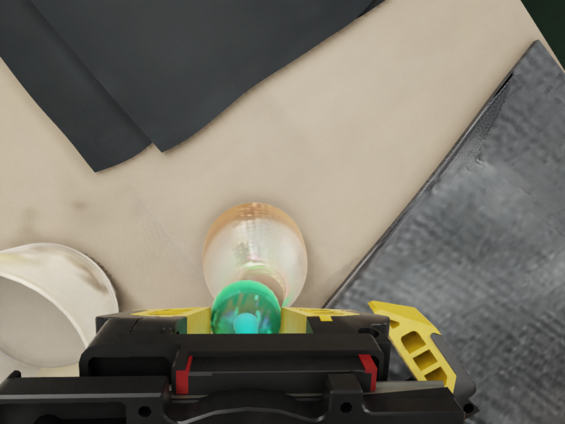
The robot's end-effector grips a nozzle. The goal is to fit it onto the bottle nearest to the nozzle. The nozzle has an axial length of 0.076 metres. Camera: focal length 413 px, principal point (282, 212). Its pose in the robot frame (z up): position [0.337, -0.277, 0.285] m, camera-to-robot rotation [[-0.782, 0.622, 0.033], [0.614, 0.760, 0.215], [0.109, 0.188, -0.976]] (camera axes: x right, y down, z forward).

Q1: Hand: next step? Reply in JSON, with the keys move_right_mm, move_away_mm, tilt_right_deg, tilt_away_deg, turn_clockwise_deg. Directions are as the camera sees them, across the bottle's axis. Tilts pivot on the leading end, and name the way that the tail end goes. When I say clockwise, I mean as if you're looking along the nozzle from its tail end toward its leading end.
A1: {"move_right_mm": 7.2, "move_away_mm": -1.7, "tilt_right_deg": 1, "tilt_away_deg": 0, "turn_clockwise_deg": 0}

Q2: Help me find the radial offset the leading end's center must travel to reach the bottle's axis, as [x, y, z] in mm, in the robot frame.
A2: [-6.9, 2.6, 0.0]

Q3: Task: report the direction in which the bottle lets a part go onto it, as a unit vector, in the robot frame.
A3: [0.00, 0.00, -1.00]

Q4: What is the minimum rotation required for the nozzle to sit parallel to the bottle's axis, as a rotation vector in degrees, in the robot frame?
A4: [-1, -1, 0]
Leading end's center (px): (245, 311)
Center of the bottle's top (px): (259, 297)
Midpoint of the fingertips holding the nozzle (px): (245, 321)
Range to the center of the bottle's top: 20.8 cm
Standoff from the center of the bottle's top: 1.1 cm
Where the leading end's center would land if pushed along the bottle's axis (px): (245, 302)
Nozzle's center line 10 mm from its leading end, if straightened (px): (246, 321)
